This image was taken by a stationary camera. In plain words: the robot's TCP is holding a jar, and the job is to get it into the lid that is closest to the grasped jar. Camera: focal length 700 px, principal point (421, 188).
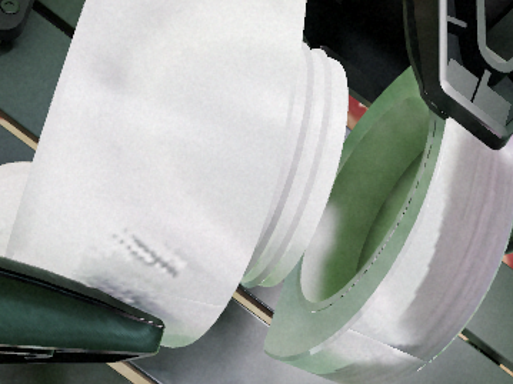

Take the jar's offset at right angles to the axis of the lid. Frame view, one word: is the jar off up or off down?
down

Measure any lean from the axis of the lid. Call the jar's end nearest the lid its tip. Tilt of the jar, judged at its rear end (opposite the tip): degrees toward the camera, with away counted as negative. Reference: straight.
4.8°

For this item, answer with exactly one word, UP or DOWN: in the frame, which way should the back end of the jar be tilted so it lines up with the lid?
UP

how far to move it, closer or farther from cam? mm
farther, 5.4 mm
